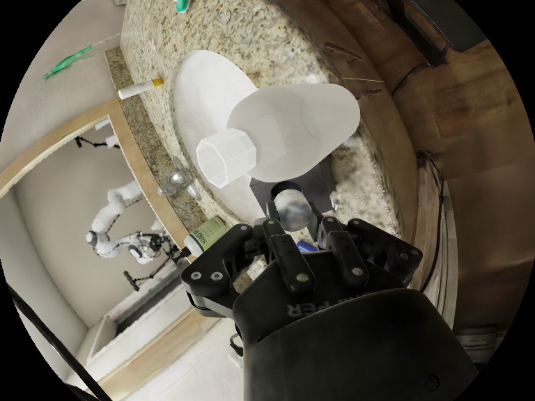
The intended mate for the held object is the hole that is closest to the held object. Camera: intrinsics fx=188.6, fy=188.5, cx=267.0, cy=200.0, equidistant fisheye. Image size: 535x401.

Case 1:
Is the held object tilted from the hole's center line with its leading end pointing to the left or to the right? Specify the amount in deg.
Left, 7°
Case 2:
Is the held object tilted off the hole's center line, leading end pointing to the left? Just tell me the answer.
Yes
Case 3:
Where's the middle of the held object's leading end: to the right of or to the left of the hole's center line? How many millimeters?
Right, 1.7 mm
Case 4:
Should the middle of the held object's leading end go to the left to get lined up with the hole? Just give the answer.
Yes
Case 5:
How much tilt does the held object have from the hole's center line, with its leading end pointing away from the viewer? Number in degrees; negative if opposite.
4
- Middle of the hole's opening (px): (286, 195)
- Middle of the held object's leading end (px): (289, 204)
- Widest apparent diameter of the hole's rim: 33 px
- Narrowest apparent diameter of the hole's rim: 29 px
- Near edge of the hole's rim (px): (284, 180)
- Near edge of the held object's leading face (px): (287, 189)
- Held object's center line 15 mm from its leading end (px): (292, 212)
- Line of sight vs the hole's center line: 30°
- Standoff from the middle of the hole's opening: 20.4 mm
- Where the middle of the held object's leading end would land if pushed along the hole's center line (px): (288, 193)
